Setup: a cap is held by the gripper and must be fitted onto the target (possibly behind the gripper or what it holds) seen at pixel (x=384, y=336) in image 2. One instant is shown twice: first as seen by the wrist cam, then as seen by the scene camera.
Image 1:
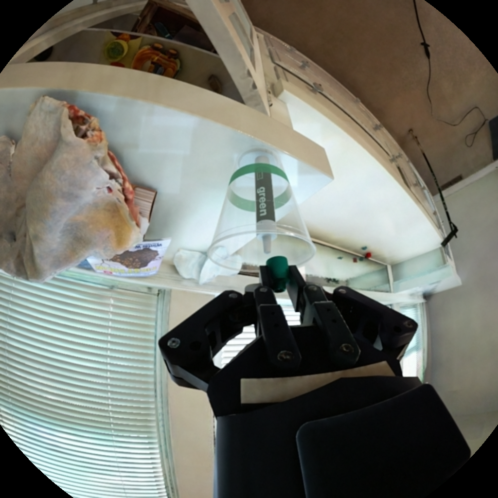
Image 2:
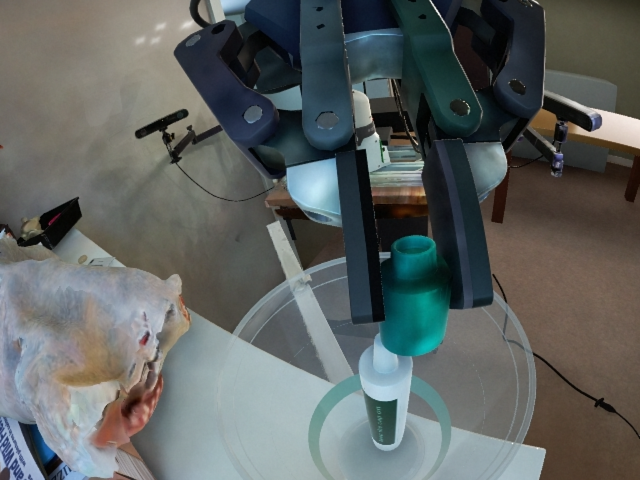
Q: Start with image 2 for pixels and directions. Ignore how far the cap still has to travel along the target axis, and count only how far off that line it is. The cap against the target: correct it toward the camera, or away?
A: away
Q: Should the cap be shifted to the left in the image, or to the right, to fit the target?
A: It should be shifted to the left.
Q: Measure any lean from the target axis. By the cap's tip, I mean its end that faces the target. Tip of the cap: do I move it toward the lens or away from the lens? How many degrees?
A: Away from the lens, 10.6°
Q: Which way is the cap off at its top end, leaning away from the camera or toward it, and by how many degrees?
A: Away from the camera, 10.6°
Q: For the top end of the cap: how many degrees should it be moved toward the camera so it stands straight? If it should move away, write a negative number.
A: +10.6°
